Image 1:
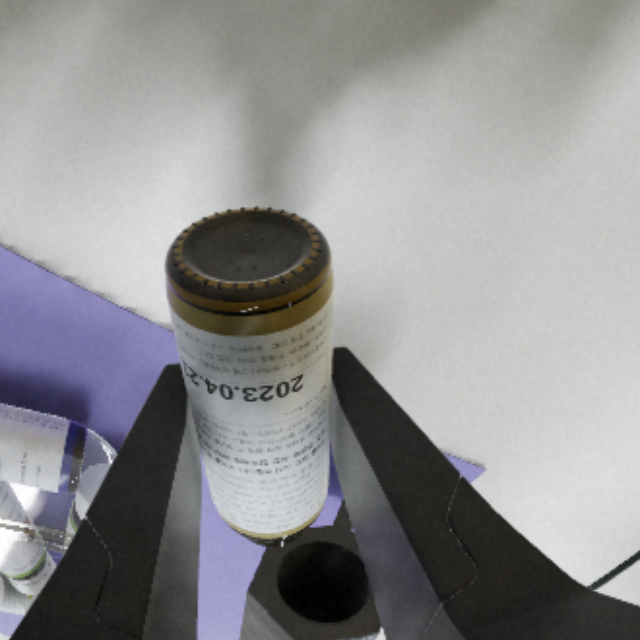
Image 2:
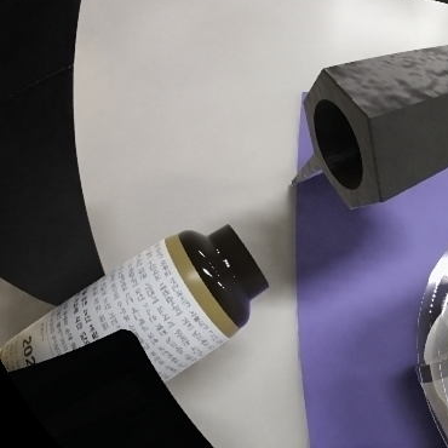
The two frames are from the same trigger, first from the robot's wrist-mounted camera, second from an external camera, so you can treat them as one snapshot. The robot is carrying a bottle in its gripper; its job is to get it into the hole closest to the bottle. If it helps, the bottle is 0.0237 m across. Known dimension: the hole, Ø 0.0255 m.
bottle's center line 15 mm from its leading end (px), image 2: [190, 293]
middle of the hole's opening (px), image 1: [324, 580]

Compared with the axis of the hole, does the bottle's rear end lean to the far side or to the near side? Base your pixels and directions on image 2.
near side

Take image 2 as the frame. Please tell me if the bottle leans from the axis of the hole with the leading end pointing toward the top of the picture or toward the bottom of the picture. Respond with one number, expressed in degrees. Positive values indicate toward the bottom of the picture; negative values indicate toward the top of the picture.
-7
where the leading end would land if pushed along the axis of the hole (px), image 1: [259, 583]
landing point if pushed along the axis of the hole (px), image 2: [371, 196]
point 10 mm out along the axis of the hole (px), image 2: [302, 158]
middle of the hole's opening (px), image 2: [335, 145]
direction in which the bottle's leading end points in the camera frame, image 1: [0.02, 0.78, 0.62]

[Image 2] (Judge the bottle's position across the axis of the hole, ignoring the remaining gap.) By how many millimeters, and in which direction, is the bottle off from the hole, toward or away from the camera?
7.7 mm toward the camera

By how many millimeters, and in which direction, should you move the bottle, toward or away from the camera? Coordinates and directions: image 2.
7.7 mm away from the camera
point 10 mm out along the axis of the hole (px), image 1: [331, 562]
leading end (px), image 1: [272, 515]
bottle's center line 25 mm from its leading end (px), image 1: [265, 447]

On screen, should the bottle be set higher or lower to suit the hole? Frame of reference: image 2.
higher

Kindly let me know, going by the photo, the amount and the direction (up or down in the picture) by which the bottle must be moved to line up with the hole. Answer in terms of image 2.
Up, 15.5 mm
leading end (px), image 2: [247, 256]
